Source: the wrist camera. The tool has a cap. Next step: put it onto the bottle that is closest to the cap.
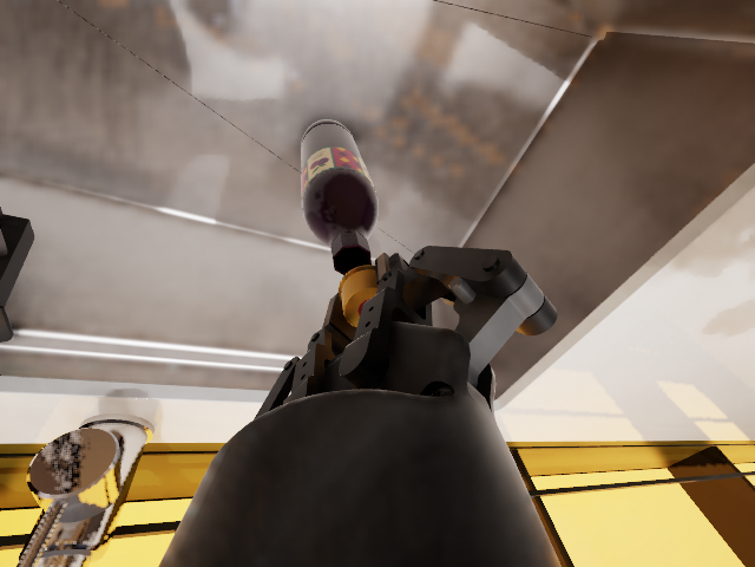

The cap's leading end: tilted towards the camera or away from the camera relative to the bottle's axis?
away
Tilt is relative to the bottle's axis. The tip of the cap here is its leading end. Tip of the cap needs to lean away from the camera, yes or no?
No
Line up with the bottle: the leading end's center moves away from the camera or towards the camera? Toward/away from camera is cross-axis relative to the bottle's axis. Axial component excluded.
towards
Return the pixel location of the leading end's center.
[366, 289]
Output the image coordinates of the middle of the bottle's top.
[352, 261]
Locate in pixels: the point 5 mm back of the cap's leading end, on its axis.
[367, 294]
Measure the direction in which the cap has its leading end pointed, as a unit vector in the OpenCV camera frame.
[-0.15, -0.52, 0.84]
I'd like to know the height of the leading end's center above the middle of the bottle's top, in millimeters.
26 mm
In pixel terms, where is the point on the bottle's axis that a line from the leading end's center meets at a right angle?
[358, 288]
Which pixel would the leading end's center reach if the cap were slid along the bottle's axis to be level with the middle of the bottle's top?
[360, 262]
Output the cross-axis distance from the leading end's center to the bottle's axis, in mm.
5 mm
